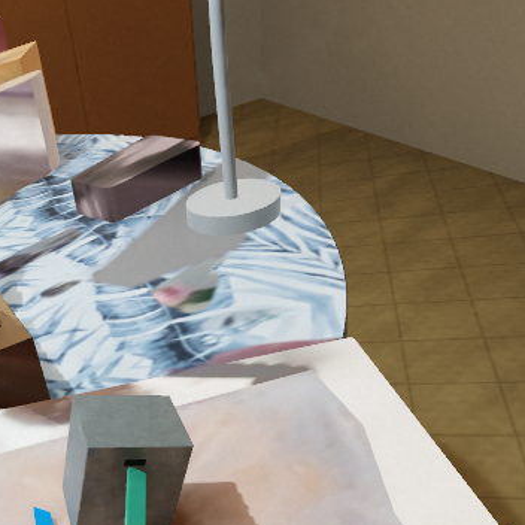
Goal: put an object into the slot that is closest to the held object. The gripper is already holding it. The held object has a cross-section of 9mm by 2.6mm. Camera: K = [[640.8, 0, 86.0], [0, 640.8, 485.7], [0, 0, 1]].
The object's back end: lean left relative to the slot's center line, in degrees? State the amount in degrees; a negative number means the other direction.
14

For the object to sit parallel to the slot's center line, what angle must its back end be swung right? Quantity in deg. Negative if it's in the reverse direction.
14

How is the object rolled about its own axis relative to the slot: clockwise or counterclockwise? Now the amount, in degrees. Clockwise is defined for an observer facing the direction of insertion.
clockwise, 15°

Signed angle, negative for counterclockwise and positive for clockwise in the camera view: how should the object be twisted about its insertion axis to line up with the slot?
-15°

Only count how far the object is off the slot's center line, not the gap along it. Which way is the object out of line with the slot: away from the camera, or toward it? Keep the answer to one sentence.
It is out of line away from the camera.

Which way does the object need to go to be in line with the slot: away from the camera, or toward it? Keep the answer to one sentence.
It needs to go toward the camera.

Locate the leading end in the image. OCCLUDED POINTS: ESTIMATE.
[136, 471]

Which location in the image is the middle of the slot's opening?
[135, 462]

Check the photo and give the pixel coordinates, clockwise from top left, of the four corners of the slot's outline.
[125, 459], [146, 459], [145, 465], [123, 466]

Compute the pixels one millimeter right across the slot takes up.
2.2

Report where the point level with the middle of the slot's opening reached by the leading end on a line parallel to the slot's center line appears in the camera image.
[134, 465]

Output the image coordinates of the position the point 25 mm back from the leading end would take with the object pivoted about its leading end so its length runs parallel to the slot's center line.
[149, 507]
